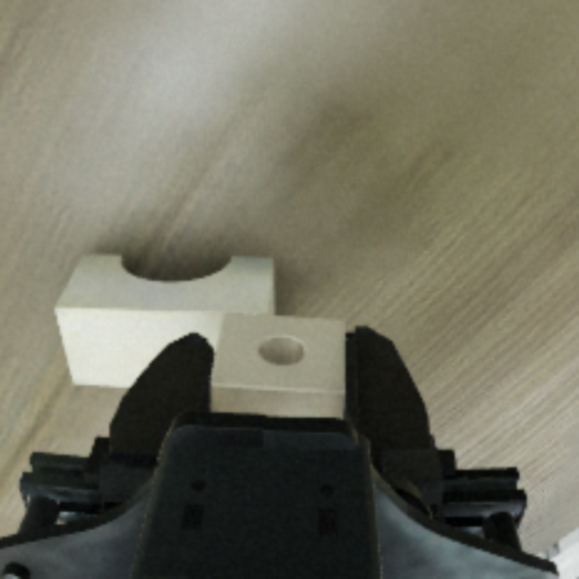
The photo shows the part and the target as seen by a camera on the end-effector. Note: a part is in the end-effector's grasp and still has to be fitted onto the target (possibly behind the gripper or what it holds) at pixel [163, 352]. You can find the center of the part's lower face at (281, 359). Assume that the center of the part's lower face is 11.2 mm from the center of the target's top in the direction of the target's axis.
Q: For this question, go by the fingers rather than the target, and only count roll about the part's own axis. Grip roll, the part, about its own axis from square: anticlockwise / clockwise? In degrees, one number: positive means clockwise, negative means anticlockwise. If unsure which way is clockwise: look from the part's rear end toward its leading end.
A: 3
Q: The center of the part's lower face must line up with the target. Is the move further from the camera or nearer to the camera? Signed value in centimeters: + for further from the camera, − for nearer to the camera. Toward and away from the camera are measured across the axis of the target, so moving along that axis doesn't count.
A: 1.49
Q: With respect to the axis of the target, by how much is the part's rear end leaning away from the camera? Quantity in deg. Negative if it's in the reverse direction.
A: -3
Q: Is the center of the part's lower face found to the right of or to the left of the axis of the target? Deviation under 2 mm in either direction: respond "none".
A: Right
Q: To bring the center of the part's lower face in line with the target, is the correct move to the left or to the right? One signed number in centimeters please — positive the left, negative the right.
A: 3.17
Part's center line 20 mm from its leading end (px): (277, 411)
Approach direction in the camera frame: [0.07, -0.53, 0.84]
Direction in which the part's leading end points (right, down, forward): [0.07, -0.48, 0.87]
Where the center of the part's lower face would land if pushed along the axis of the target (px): (282, 333)
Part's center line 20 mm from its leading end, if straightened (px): (277, 414)
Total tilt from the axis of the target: 3 degrees
